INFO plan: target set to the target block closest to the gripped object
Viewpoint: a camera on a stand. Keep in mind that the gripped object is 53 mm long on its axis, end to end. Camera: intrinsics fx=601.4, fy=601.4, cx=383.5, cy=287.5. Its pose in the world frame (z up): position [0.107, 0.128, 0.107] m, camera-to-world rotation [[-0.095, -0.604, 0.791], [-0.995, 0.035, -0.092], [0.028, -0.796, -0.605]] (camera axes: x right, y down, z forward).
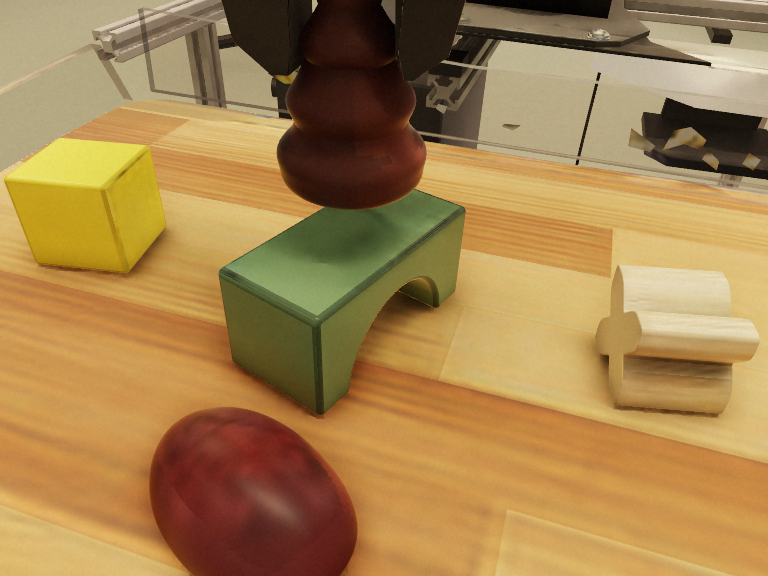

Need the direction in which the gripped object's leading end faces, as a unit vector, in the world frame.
[0.01, -0.01, -1.00]

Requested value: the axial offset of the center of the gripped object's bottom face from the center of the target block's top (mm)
12.9 mm

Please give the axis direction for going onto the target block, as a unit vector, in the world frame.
[0.00, 0.00, -1.00]

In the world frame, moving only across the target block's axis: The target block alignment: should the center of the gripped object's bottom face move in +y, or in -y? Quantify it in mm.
0.0 mm

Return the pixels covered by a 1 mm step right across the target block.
4.1

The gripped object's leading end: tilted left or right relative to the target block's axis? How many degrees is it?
right, 1°

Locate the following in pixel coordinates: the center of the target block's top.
(353, 234)

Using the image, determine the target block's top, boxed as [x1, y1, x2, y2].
[214, 172, 469, 323]

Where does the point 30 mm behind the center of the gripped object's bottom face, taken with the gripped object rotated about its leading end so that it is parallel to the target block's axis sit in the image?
(351, 48)

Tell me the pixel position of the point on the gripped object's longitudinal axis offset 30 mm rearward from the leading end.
(350, 48)

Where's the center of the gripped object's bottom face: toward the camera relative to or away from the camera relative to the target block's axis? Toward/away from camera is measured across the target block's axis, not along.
away

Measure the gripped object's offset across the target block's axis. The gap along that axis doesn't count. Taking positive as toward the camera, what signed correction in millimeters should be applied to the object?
+2.2 mm

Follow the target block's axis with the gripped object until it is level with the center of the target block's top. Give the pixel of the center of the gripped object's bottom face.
(352, 229)

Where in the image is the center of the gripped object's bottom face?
(352, 182)

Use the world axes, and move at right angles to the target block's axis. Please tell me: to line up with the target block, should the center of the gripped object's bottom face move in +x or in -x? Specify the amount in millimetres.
-x, 2.2 mm
